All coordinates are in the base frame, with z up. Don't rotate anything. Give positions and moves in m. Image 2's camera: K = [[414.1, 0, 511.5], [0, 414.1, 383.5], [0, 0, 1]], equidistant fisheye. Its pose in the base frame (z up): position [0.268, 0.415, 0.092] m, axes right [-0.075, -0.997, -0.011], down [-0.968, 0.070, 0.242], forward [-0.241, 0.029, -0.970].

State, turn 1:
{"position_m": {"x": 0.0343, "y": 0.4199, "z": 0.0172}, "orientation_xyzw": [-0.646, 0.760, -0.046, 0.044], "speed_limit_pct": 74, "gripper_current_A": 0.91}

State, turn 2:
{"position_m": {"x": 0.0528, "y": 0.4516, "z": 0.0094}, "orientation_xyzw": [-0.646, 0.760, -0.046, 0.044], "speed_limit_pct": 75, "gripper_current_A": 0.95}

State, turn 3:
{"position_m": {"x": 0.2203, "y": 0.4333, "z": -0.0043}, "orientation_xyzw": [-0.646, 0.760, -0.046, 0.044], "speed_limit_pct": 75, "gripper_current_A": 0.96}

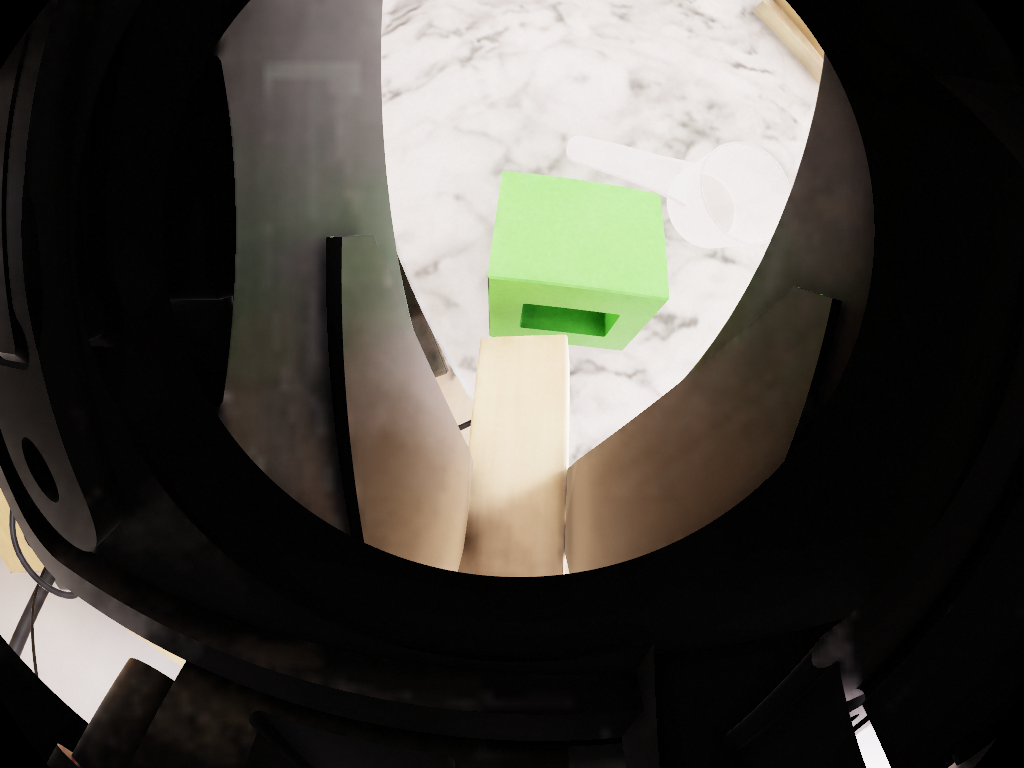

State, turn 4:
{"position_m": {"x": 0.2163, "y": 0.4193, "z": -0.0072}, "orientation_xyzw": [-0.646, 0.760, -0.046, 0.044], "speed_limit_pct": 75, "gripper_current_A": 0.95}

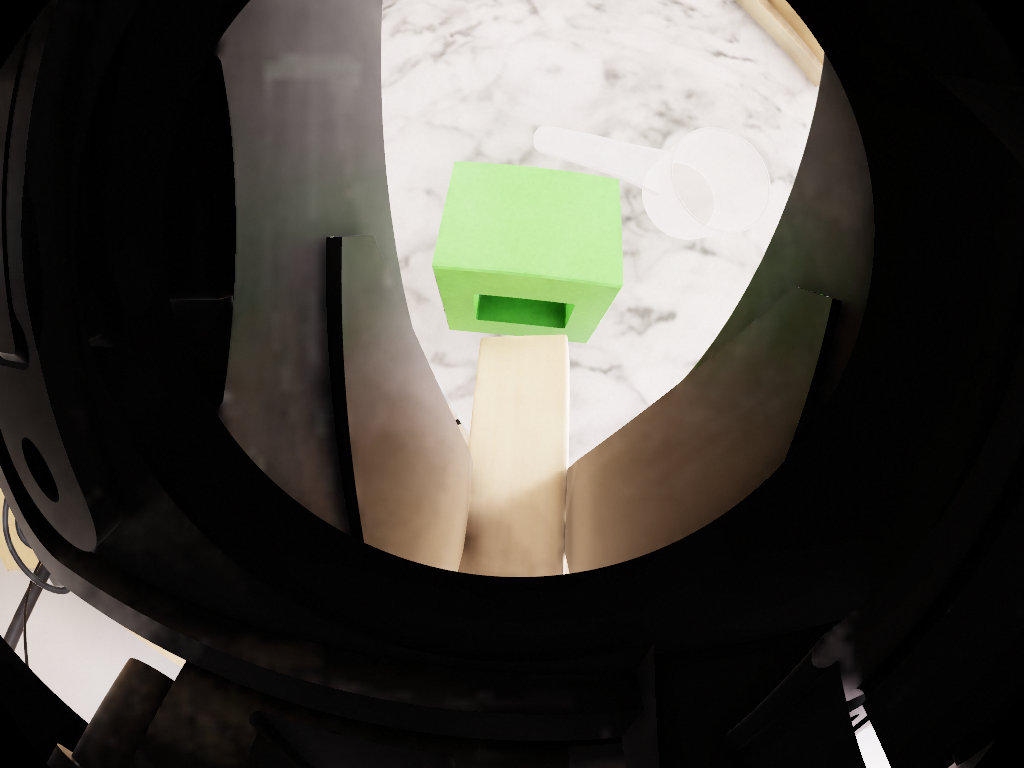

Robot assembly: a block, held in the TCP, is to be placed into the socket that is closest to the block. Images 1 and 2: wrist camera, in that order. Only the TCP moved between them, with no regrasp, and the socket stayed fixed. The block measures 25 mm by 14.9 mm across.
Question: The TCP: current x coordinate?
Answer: 0.2163 m

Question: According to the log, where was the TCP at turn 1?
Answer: {"x": 0.0343, "y": 0.4199, "z": 0.0172}
